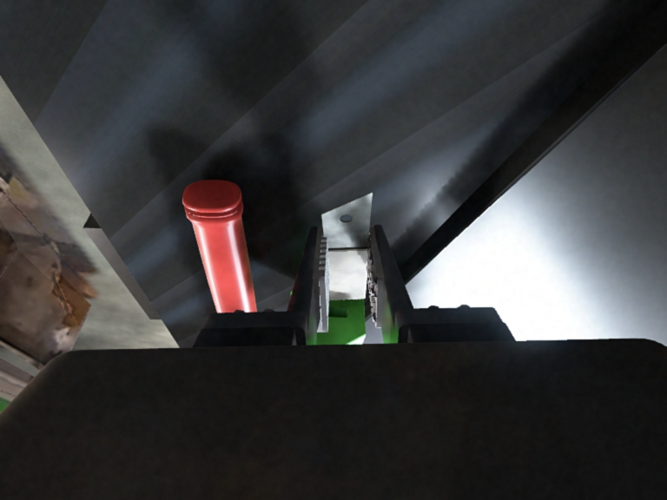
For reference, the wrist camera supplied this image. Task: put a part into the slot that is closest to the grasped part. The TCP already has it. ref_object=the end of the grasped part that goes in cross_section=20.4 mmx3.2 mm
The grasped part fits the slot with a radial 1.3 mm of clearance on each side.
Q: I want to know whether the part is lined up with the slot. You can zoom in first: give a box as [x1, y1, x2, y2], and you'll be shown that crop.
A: [270, 170, 430, 330]
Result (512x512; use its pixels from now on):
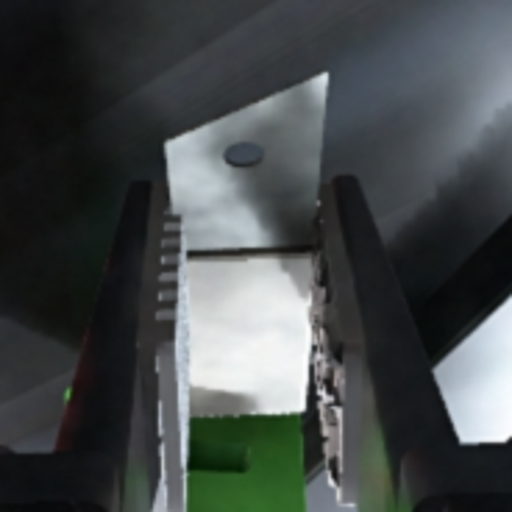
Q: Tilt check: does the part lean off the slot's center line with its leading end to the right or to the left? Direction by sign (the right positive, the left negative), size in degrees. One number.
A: 5
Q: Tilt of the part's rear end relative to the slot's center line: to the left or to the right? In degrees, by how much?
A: 5 degrees left
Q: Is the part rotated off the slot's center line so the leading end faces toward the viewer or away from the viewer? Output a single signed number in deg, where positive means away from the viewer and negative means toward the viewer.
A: 6
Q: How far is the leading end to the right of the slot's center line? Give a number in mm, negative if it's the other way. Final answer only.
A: 8.2
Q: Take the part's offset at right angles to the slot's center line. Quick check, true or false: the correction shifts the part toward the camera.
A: True
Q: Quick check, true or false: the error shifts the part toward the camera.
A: False
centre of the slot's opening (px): (184, 455)
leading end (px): (243, 411)
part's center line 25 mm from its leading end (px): (247, 340)
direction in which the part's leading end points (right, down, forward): [0.01, 0.53, 0.85]
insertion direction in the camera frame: [-0.10, 0.60, 0.80]
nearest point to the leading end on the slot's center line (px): (188, 431)
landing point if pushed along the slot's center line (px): (237, 435)
